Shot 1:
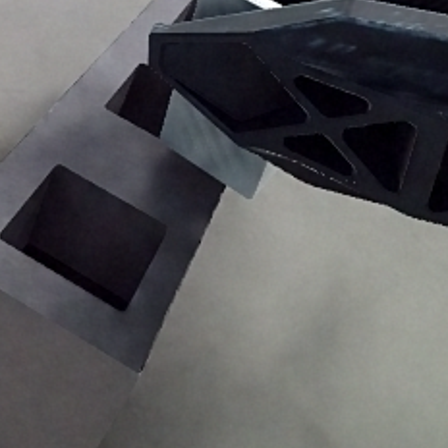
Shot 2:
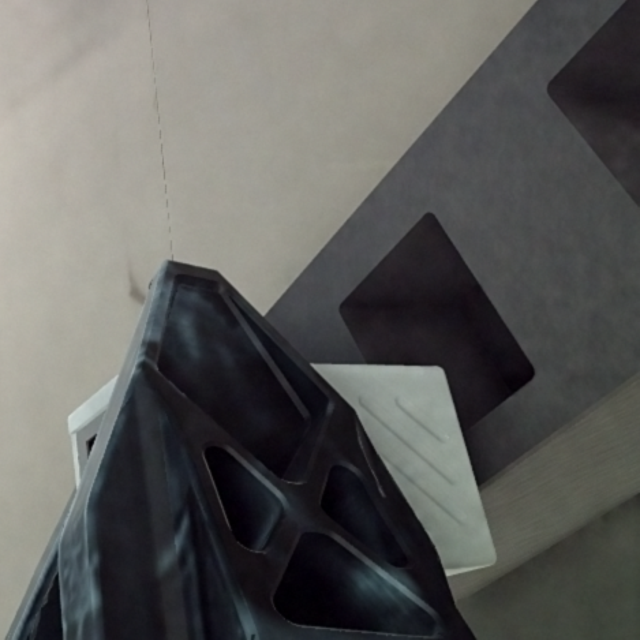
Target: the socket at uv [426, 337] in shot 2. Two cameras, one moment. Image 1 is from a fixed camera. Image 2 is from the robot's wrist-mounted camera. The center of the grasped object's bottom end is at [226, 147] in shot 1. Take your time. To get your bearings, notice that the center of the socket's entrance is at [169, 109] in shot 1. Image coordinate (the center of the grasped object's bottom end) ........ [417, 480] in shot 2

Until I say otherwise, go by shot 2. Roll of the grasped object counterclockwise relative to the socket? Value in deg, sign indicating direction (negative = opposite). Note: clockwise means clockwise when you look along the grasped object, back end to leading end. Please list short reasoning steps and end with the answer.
Across its leading end, its midline runs from [394, 390] to [443, 578]
Matched to the socket, that would run from [382, 398] to [457, 571]
So it's rolled about 13° clockwise
=> -13

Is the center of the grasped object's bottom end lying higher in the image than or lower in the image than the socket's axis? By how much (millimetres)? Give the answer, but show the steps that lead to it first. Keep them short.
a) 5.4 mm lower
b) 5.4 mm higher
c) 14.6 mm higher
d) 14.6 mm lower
Leading end at [417, 480], socket at [426, 337]
Gap along the axis ≈ 4.0 mm
Pushed straight in, it lands at [444, 475]
Its miss has a component of 139.8 px down in the image
Scale that way ≈ 9.6 px/mm
Offset = 139.8 / 9.6 = 14.6 mm
=> d

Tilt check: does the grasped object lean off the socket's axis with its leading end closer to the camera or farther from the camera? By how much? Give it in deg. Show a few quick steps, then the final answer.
If it were straight, the grasped object would be seen about 43° from end-on
It's seen about 49° from end-on
Its back end leans 49 - 43 = 6° farther from the camera, so its leading end points closer to the camera
=> Closer, 6°
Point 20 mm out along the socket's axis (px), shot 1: [207, 28]
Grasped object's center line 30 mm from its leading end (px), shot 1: [274, 11]
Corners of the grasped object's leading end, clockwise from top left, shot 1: [156, 141], [205, 99], [292, 153], [249, 203]
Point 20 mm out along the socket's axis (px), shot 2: [282, 346]
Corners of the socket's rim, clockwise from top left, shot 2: [430, 208], [538, 374], [422, 465], [336, 307]
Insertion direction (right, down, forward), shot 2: [0.86, 0.01, 0.51]
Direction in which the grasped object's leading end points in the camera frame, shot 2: [0.91, 0.06, 0.41]
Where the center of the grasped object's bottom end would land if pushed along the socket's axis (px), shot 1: [217, 162]

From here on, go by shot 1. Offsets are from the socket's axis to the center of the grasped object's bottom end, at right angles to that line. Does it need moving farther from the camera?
Yes.
